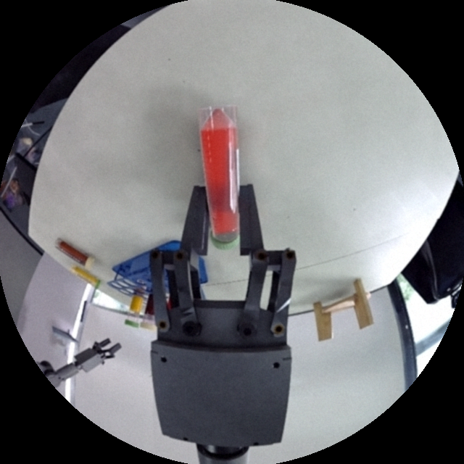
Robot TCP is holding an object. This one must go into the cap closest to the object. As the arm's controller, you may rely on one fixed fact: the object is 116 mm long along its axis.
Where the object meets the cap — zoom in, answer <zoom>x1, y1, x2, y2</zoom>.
<zoom>110, 100, 310, 300</zoom>
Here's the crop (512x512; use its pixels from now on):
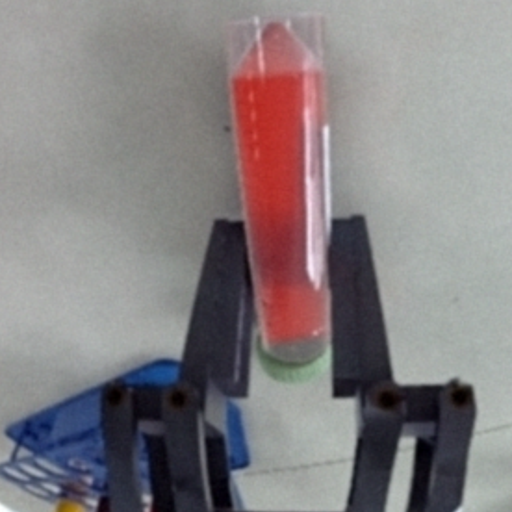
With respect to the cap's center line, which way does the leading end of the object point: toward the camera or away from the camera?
Toward
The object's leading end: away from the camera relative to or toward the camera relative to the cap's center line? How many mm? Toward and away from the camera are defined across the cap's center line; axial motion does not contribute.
14.9 mm toward
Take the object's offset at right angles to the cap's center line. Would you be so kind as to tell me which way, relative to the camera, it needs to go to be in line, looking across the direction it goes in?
Away from the camera
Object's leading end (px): (296, 338)
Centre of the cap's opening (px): (292, 339)
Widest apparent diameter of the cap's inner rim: 63 px
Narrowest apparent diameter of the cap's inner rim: 45 px
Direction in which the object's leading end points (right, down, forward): [0.04, 0.75, 0.66]
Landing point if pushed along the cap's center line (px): (301, 363)
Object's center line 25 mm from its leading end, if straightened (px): (287, 290)
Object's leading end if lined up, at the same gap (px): (287, 314)
